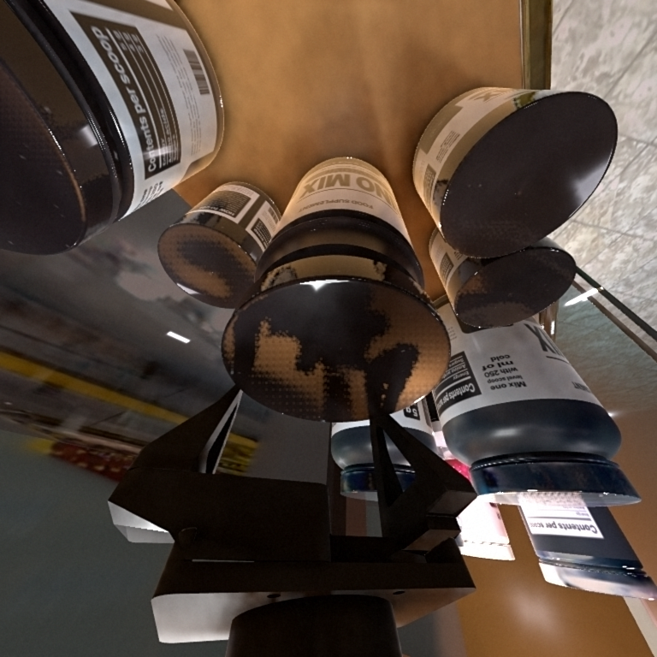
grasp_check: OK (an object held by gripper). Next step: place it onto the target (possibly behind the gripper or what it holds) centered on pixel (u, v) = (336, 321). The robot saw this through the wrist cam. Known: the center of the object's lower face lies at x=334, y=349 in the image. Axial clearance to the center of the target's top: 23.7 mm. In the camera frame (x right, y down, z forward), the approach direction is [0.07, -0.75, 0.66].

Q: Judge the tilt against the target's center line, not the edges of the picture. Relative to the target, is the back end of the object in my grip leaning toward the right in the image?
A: Yes

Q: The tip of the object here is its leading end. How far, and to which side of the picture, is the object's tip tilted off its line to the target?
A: 2° to the left

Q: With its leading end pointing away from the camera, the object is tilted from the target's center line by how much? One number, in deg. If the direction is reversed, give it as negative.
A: 6

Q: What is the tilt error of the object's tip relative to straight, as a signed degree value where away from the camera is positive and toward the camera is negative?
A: +6°

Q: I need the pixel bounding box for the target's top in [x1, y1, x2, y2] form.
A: [252, 243, 423, 365]

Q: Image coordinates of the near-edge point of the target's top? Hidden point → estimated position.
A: x=340, y=243

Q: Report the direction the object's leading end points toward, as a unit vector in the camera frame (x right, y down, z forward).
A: [0.03, -0.68, 0.74]

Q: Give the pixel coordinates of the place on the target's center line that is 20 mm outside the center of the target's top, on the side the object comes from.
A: x=334, y=344

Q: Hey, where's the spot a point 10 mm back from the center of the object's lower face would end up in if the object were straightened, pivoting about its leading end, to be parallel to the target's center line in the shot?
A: x=333, y=362

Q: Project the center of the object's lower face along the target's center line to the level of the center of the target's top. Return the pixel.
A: x=336, y=321
